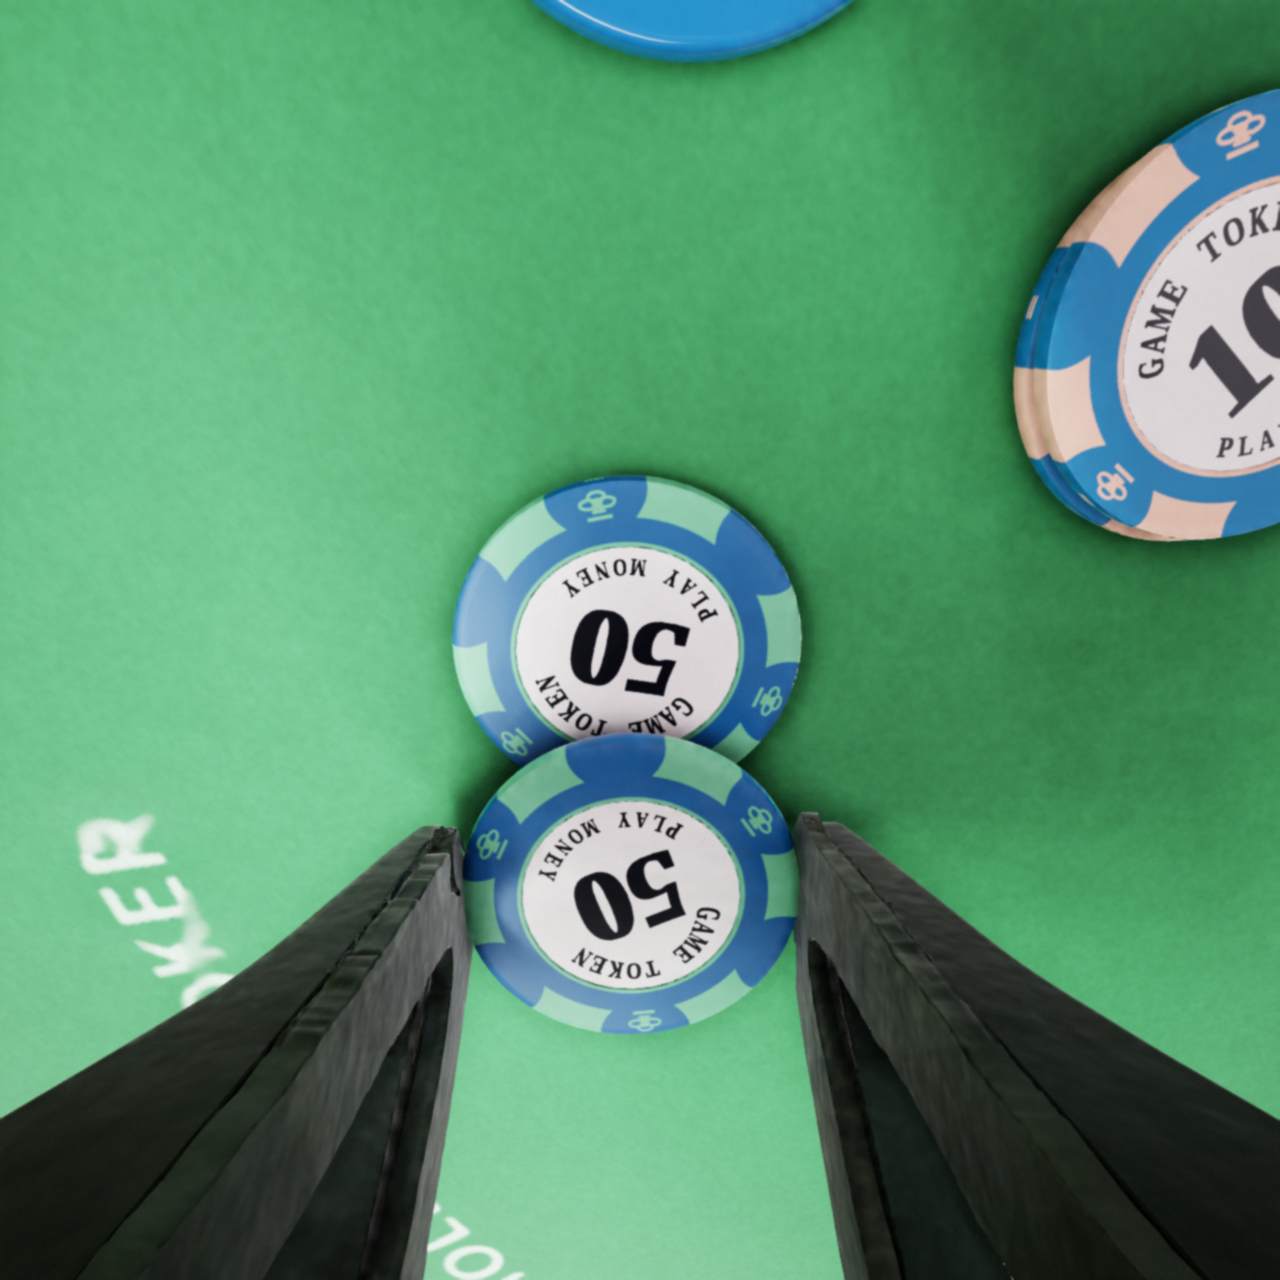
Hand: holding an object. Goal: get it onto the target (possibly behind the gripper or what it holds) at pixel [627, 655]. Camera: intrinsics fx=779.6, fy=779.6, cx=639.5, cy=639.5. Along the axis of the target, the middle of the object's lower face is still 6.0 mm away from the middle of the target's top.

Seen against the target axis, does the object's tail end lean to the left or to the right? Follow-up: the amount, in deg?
0.0°
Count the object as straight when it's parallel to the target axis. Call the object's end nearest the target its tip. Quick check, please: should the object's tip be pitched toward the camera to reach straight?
Yes
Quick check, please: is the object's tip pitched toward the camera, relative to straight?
No
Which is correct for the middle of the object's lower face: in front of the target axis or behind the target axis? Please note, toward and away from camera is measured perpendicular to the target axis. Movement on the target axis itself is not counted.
Behind
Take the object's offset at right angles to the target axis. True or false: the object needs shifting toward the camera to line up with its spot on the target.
True
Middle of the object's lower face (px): (631, 882)
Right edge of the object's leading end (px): (796, 878)
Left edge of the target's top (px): (450, 658)
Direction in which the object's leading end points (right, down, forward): [-0.02, -0.29, 0.96]
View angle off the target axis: 24.6°
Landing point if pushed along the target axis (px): (630, 850)
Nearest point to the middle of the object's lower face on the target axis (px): (627, 679)
